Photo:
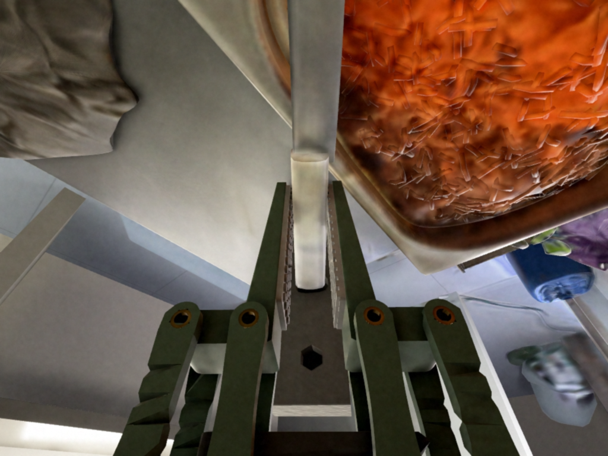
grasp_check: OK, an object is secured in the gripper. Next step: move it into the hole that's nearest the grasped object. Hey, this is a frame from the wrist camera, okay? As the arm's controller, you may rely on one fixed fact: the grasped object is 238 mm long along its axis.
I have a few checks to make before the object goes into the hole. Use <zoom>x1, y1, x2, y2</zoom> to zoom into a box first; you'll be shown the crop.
<zoom>240, 210, 370, 340</zoom>
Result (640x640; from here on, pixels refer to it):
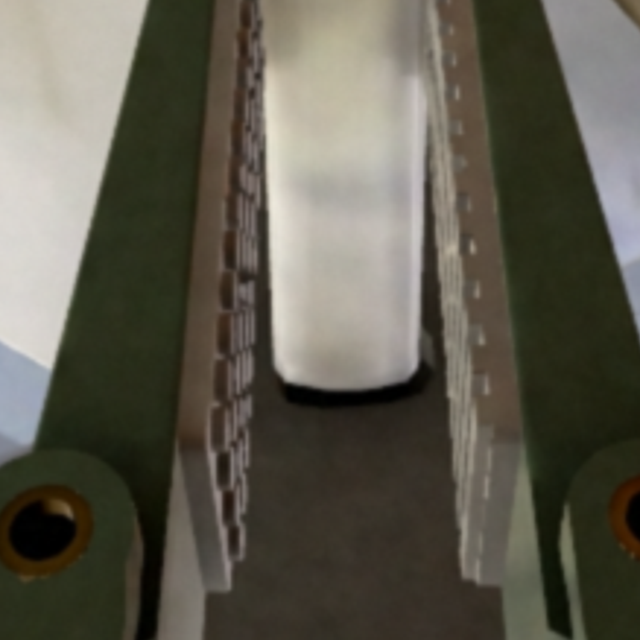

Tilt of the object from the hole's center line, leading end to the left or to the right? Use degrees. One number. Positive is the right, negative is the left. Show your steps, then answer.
Leading end at x=346, y=368
50 mm back along its center line: x=344, y=177
If it were straight, that would be at x=298, y=156
The difference has a component of 40.2 px to the right
At about 7.87 px/mm, that's 40.2 / 7.87 = 5.1 mm
Its tail end leans asin(5.1 / 50) = 6° that way, so its leading end points to the left
Answer: -6

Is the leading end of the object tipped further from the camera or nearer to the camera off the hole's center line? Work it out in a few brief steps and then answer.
If it were straight, the object would be seen about 33° from end-on
It's seen about 28° from end-on
Its tail end leans 33 - 28 = 5° nearer to the camera, so its leading end points further from the camera
Answer: Further

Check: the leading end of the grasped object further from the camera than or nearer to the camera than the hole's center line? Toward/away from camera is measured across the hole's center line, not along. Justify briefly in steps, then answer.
Leading end at x=346, y=368, hole at x=353, y=361
Gap along the axis ≈ 10.7 mm
Pushed straight in, it lands at x=354, y=404
Its miss has a component of 42.0 px nearer to the camera
Scale that way ≈ 5.34 px/mm
Offset = 42.0 / 5.34 = 7.9 mm
Answer: Nearer
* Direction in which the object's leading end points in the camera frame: [0.02, 0.64, 0.77]
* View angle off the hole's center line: 33°
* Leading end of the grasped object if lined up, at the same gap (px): x=345, y=324
